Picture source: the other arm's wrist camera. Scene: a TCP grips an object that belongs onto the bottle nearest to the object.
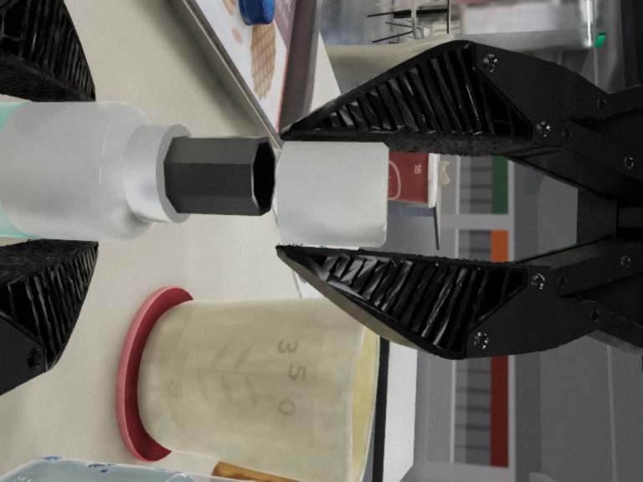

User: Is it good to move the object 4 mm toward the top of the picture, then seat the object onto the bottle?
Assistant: Not yet. Tilt the object's tail end 6° toward the viewer, pivoting on its leading end. Then make that move, and slide it straight on.
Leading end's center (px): (286, 193)
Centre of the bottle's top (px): (264, 176)
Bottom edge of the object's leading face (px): (285, 244)
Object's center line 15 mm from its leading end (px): (343, 194)
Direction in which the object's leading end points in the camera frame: [-0.99, -0.03, 0.12]
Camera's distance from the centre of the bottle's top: 16.6 cm
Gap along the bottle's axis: 6 mm
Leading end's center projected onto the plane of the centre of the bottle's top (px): (263, 192)
